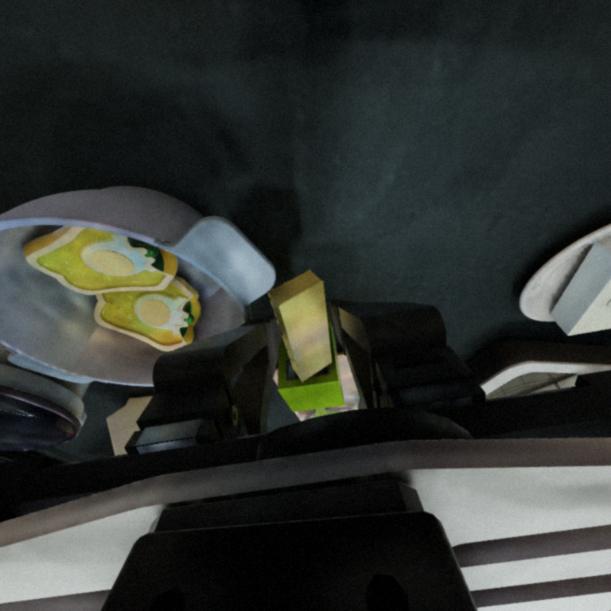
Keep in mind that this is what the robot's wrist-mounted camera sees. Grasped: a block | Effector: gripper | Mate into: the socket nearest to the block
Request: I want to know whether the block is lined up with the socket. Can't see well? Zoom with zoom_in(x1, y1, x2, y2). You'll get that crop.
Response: zoom_in(240, 240, 390, 390)
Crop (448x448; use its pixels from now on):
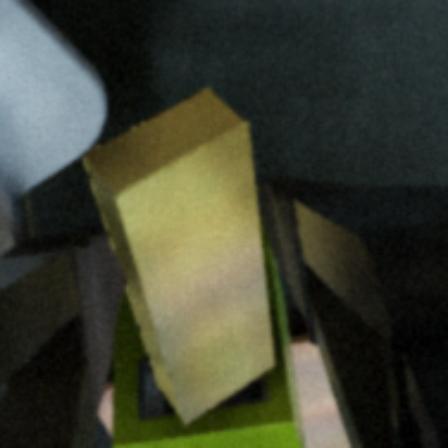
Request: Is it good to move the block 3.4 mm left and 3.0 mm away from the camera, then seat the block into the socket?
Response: Not yet. Swing the block's back end 5° left, pivoting on its leading end. Roll it 30° clockwise, as seen from its back end. Then make that move, and push it straight in.
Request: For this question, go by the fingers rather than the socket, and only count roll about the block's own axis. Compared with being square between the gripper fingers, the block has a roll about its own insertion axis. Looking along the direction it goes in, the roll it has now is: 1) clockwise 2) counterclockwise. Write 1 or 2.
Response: 2
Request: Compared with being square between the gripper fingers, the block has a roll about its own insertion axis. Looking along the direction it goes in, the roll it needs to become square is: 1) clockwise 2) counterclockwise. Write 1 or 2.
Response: 1
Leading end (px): [217, 378]
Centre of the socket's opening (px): [201, 380]
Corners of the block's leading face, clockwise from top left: [158, 389], [247, 332], [276, 367], [185, 427]
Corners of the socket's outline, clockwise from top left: [144, 362], [256, 344], [263, 399], [145, 416]
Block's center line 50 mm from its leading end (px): [187, 242]
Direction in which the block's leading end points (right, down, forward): [0.13, 0.66, 0.74]
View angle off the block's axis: 29°
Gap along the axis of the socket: 3.4 mm
